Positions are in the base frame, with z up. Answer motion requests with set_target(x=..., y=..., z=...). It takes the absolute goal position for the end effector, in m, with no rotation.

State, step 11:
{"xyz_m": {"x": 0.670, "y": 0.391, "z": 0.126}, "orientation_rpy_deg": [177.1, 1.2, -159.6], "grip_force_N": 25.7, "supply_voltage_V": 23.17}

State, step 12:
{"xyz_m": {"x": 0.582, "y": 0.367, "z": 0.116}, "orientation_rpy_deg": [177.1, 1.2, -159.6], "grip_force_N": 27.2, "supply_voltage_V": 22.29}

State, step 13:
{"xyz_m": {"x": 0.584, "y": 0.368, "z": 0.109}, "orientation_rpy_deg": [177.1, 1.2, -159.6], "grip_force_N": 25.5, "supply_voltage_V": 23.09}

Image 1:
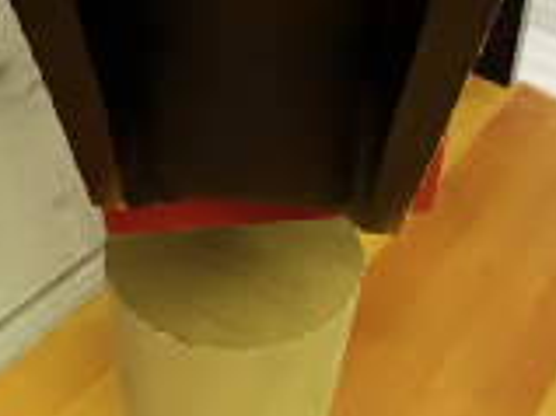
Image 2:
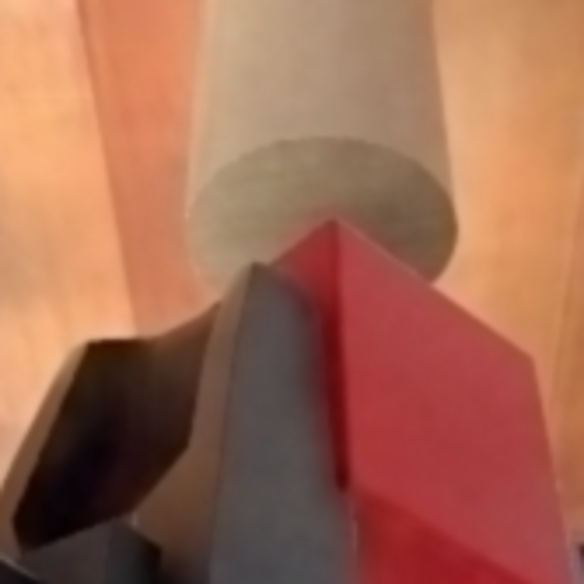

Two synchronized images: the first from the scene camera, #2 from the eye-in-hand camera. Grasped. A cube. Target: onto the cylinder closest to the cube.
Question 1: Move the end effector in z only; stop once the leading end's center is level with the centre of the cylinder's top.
set_target(x=0.584, y=0.368, z=0.095)

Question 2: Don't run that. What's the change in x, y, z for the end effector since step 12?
{"x": 0.002, "y": 0.001, "z": -0.007}

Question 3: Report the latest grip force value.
25.5 N
